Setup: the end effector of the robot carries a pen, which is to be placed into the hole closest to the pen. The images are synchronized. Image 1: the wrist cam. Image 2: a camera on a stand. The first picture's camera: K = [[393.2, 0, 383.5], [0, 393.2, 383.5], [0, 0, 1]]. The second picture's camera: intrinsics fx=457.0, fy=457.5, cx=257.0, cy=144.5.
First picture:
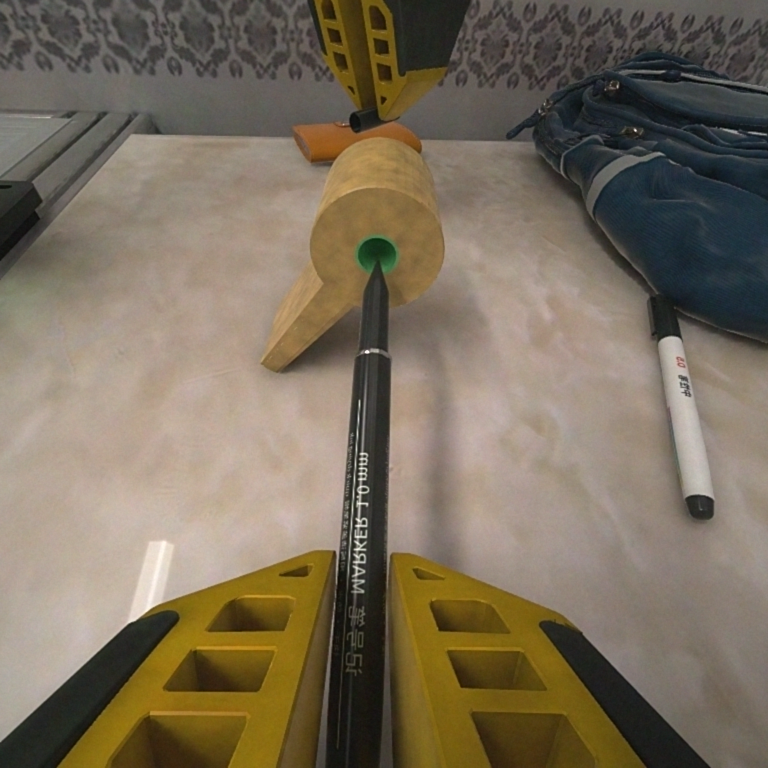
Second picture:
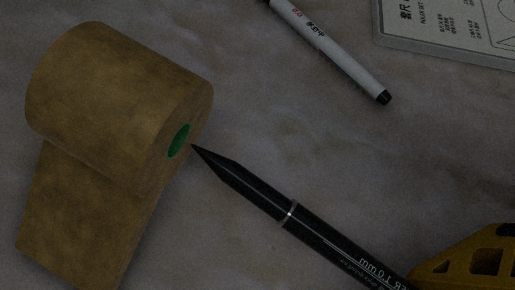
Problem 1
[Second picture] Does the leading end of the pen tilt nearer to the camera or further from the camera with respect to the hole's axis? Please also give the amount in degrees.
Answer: 10 deg nearer
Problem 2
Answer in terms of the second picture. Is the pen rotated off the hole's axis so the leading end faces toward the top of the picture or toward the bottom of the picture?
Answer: up
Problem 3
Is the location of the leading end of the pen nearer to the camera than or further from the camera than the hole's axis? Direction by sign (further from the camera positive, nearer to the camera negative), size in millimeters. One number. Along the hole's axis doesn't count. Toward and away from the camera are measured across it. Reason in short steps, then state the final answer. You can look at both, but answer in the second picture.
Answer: The second picture: leading end at (190, 144), hole at (178, 140)
The first picture: leading end at (378, 259), hole at (377, 255)
Let g be the gap along the axis, d the offset away from the second picture's camera, and s the offset downward in the second picture
s ≈ -1.0 mm
In the second picture it looks 4.0 mm out along the axis: 0.96 g + 0.29 d = 4.0
In the first picture it looks 1.0 mm out along the axis: 0.5 g + 0.76 d + 0.41 s = 1.0
Solving: g = 4.5 mm, d = -1.1 mm
Answer: -1.1
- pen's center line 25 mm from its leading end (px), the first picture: (375, 317)
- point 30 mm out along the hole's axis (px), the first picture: (374, 310)
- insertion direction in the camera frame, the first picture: [0.02, -0.74, 0.67]
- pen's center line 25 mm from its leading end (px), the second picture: (249, 186)
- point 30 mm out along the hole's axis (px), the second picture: (253, 183)
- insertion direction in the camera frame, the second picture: [-0.86, -0.49, 0.14]
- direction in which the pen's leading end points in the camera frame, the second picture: [-0.81, -0.58, -0.04]
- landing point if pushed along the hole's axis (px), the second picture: (179, 137)
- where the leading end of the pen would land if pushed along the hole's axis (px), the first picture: (378, 251)
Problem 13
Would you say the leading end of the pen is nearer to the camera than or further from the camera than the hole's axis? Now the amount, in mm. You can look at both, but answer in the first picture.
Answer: 1.5 mm nearer
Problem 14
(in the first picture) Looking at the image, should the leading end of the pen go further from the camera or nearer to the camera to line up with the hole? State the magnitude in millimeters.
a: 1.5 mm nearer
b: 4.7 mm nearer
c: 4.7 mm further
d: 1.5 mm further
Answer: d
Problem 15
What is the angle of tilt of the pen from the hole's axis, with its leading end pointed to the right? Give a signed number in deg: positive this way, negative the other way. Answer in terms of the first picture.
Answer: 0
